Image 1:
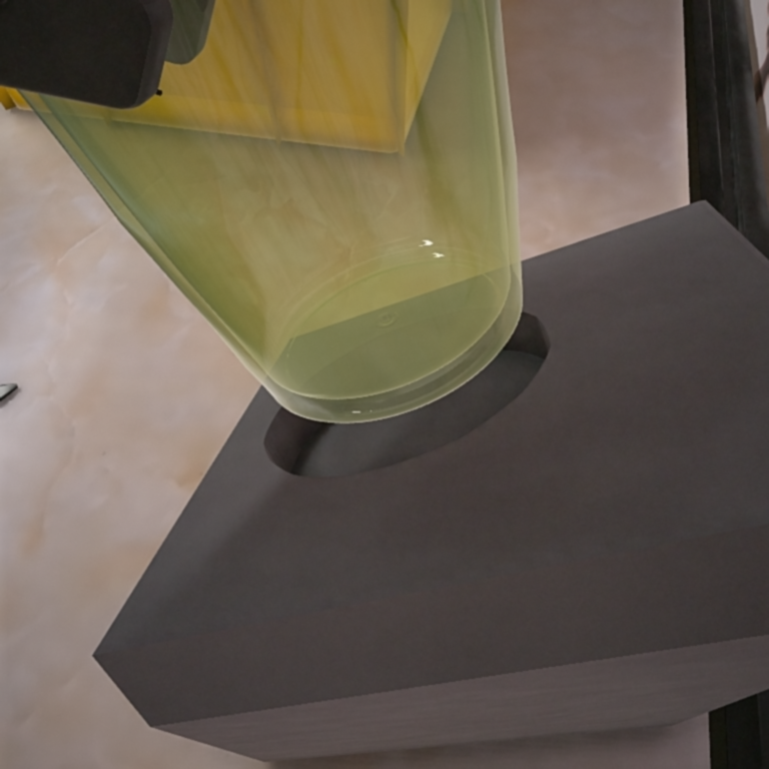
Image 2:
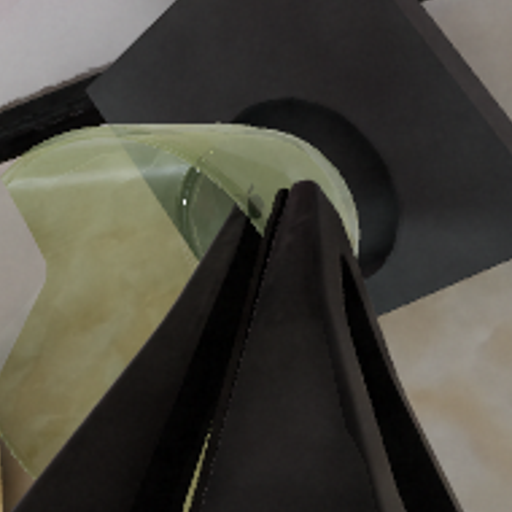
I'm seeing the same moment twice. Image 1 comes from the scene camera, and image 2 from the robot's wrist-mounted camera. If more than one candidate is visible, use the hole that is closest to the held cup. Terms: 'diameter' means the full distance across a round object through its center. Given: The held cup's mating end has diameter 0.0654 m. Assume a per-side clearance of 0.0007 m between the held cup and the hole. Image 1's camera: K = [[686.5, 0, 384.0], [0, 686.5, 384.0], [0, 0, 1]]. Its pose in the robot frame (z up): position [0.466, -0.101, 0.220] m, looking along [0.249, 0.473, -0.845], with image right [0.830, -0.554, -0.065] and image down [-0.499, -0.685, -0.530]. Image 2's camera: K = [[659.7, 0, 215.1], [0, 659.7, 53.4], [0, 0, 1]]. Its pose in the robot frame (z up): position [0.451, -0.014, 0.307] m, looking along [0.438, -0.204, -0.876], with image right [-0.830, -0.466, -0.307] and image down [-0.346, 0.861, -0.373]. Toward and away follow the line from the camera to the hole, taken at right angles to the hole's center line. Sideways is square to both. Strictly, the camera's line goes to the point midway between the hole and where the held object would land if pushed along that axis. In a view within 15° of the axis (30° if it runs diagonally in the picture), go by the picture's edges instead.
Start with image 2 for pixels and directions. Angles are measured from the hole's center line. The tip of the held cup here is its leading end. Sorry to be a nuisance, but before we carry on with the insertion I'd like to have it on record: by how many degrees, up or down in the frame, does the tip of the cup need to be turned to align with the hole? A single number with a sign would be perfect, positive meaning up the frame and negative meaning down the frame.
+3°
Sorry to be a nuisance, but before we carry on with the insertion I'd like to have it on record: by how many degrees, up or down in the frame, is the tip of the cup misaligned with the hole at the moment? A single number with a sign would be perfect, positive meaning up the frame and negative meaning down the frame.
-3°
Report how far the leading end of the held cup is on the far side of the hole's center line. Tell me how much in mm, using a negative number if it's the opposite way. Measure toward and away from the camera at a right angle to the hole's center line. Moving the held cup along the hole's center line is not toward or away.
11.1
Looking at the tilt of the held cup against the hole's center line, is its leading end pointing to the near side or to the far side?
far side
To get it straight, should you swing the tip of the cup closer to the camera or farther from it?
closer
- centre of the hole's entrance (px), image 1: (401, 381)
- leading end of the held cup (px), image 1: (390, 331)
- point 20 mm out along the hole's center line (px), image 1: (366, 302)
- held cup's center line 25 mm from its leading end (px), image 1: (352, 239)
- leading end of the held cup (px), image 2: (265, 222)
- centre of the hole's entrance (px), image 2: (298, 195)
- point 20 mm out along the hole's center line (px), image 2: (270, 221)
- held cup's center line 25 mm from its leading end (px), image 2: (236, 243)
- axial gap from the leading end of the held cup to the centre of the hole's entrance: 8.1 mm
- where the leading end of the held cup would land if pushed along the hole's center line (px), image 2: (276, 212)
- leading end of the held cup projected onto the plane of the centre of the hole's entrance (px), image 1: (403, 360)
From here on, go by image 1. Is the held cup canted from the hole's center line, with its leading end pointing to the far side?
yes
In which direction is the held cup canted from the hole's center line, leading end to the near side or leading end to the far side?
far side
